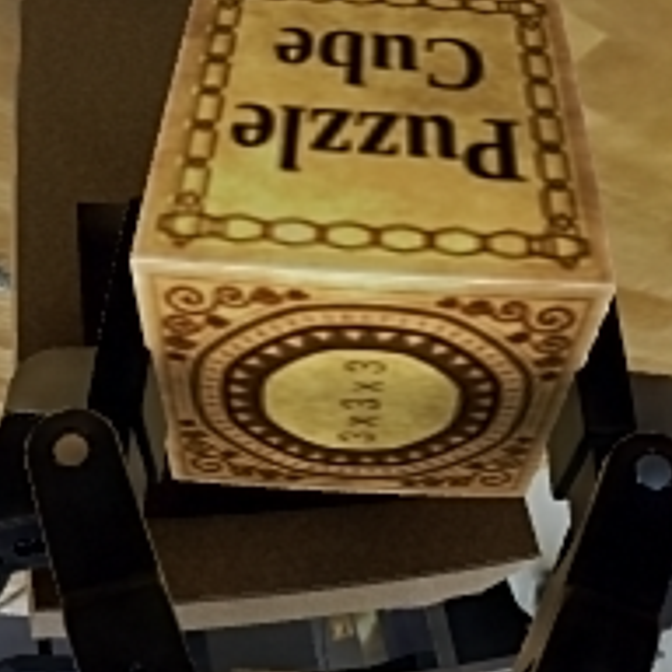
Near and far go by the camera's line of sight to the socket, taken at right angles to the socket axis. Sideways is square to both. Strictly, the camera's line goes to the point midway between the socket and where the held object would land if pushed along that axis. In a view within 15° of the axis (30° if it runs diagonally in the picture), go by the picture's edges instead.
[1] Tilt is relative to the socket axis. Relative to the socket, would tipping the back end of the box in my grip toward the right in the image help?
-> Yes
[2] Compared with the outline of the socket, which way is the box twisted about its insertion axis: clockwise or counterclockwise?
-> It's twisted clockwise.
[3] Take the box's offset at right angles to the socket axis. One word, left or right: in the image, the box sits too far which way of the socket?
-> right
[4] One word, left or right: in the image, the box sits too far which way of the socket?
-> right
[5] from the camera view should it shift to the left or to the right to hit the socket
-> to the left
